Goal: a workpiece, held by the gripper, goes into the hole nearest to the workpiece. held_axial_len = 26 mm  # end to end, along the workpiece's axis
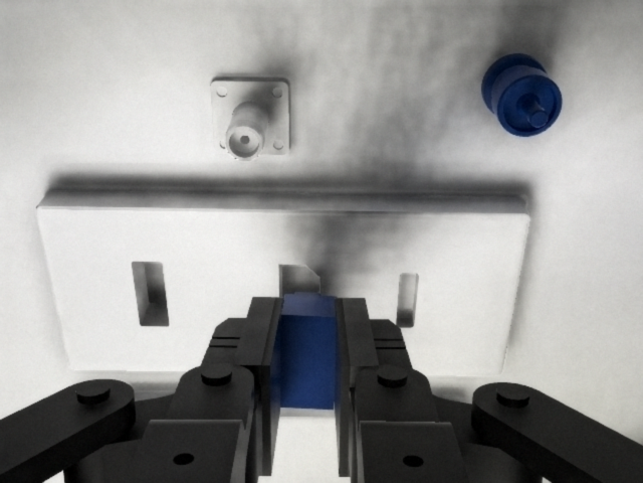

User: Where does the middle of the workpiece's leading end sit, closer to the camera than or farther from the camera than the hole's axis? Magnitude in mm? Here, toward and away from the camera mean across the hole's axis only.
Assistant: 5.2 mm farther
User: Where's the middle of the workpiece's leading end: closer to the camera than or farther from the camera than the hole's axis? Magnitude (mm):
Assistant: 5.2 mm farther
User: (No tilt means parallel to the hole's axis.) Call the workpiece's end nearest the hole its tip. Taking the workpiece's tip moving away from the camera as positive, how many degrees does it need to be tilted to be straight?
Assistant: -19°
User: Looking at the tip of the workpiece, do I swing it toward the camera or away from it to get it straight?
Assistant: Toward
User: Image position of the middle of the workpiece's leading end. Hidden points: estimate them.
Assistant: (309, 324)
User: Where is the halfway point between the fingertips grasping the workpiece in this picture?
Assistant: (308, 351)
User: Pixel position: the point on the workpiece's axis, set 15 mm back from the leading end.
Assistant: (308, 344)
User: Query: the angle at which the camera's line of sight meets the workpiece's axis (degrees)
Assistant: 18
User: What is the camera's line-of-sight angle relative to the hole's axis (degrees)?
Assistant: 34
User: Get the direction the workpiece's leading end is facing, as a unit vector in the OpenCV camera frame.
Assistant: [0.00, -0.20, 0.98]
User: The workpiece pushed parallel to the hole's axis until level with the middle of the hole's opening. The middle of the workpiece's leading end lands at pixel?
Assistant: (310, 313)
